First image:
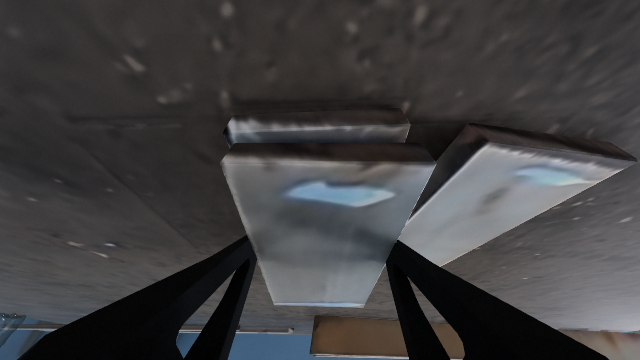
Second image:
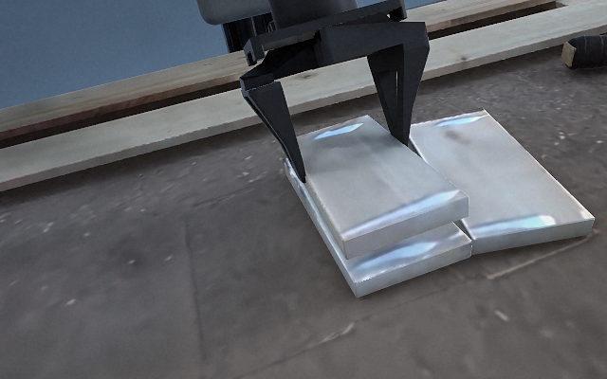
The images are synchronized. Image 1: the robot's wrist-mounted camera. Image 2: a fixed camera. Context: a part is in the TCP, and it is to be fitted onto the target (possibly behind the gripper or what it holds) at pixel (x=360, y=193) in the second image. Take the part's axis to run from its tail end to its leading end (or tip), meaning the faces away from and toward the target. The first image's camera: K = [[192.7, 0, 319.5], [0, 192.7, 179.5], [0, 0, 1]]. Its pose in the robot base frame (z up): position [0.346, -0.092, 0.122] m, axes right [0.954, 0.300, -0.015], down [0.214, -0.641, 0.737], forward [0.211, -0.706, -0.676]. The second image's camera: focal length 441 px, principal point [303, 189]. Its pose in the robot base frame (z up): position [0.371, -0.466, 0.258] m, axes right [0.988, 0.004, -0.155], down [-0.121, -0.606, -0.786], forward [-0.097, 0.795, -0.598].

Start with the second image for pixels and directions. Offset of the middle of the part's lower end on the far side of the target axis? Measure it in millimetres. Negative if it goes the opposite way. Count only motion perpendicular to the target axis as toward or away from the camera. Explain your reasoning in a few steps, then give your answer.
The second image: leading end at [360, 180], target at [360, 193]
The first image: leading end at [320, 243], target at [319, 225]
Let g be the gap along the axis, d the offset away from the second image's camera, and s the offset to the right in the second image
s ≈ 1.2 mm
In the second image it looks 8.9 mm out along the axis: 0.79 g + 0.62 d = 8.9
In the first image it looks 11.4 mm out along the axis: 0.87 g - 0.46 d + 0.16 s = 11.4
Solving: g = 12.2 mm, d = -1.2 mm
So: -1.2
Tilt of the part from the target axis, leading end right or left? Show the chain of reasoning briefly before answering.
Leading end at [360, 180]
10 mm back along its center line: [358, 168]
If it were straight, that would be at [359, 169]
The difference has a component of 0.7 px left
At about 1.42 px/mm, that's 0.7 / 1.42 = 0.5 mm
Its tail end leans asin(0.5 / 10) = 3° that way, so its leading end points right
So: Right
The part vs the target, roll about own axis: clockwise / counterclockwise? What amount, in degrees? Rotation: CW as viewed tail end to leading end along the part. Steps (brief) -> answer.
Across its leading end, its midline runs from [309, 196] to [410, 164]
Matched to the target, that would run from [310, 198] to [408, 163]
So it's rolled about 3° clockwise
So: Clockwise, 3°
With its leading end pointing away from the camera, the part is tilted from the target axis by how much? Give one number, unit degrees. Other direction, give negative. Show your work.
If it were straight, the part would be seen about 53° from end-on
It's seen about 59° from end-on
Its tail end leans 59 - 53 = 6° away from the camera, so its leading end points towards the camera
So: -6
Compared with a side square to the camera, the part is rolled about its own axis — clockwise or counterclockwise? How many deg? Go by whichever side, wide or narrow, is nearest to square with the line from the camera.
Counterclockwise, 17°
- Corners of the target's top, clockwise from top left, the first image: [215, 130], [412, 125], [363, 265], [283, 264]
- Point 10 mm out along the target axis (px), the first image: [319, 239]
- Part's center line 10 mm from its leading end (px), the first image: [320, 257]
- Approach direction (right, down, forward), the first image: [0.02, -0.74, 0.68]
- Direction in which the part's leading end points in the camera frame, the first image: [0.03, -0.65, 0.76]
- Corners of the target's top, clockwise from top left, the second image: [279, 159], [362, 131], [473, 240], [356, 286]
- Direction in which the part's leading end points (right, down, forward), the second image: [0.20, 0.84, 0.50]
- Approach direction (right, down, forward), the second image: [0.16, 0.79, 0.60]
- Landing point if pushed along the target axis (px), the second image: [361, 193]
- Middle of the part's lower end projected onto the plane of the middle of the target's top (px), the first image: [320, 226]
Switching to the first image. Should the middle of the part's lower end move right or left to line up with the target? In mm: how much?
Left, 0.8 mm
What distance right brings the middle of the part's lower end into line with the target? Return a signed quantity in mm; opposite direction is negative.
-0.8
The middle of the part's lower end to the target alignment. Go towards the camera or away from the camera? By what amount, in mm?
Towards, 1.5 mm
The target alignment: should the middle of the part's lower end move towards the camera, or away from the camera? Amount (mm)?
Towards, 1.5 mm
